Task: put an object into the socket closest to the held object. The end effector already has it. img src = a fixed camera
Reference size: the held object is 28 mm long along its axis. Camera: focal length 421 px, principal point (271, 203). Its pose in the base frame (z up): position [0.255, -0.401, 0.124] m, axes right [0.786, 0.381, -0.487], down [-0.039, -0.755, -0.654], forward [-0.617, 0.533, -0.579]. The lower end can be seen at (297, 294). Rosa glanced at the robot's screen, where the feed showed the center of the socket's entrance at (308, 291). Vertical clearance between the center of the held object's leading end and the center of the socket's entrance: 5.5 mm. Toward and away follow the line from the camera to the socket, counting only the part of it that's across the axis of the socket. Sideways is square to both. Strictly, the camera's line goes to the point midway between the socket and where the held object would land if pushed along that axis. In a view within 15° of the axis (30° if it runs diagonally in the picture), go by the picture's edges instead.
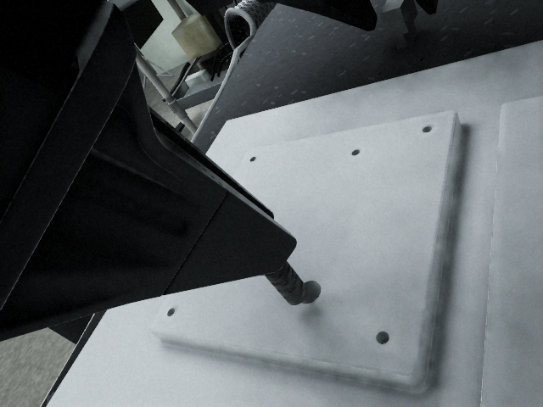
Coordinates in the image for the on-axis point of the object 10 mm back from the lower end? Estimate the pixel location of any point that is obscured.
(283, 277)

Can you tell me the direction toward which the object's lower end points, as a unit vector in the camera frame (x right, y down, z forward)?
[0.48, 0.66, 0.58]

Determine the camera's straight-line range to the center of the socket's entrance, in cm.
14.8 cm

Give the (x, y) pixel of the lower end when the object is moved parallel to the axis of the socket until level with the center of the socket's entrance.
(304, 303)

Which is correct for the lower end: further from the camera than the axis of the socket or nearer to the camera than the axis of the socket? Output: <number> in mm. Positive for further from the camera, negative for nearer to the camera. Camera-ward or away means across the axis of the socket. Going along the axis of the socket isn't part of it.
-3

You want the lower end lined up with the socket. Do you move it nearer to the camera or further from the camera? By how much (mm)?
further, 3 mm

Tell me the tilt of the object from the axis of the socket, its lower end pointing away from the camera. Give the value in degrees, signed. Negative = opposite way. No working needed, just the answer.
0

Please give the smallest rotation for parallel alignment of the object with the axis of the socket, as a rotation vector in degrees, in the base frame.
[1, -1, 0]

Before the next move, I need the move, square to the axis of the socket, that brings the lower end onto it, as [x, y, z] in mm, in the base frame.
[-0.2, 4.5, 0.0]
